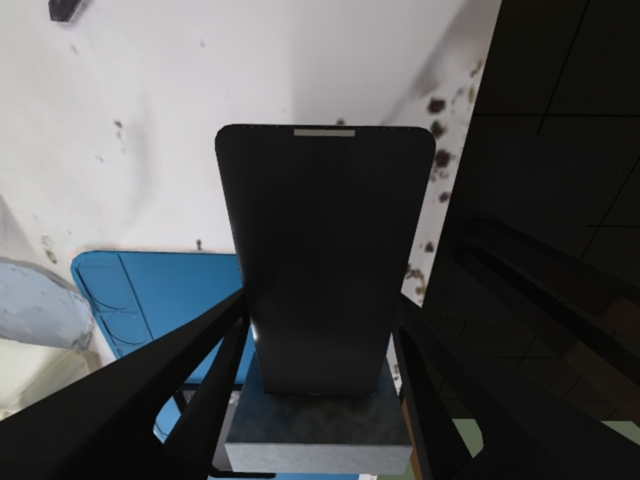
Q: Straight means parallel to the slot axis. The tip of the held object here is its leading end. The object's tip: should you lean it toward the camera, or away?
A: toward

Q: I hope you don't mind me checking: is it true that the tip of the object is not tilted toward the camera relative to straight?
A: Yes

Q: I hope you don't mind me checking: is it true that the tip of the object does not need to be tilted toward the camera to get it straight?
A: No
